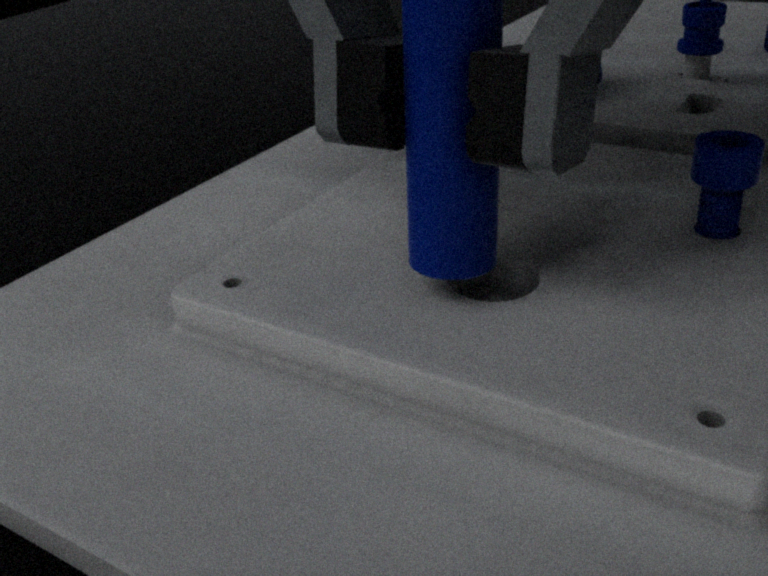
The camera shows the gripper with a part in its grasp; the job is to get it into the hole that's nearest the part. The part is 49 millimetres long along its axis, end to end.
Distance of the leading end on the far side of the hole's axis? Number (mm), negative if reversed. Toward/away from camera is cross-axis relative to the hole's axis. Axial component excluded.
-4.2

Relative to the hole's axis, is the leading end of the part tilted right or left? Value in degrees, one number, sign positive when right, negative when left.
-1

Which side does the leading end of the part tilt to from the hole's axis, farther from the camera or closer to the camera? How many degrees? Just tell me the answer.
4 degrees closer

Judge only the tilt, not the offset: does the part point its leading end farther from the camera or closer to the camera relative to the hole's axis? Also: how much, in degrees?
4 degrees closer
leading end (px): (452, 262)
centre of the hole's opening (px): (493, 277)
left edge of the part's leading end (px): (408, 262)
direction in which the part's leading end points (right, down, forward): [0.04, 0.90, 0.44]
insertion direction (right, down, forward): [0.07, 0.87, 0.50]
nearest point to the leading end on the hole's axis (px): (493, 251)
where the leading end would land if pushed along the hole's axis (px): (453, 289)
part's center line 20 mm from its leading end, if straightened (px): (449, 159)
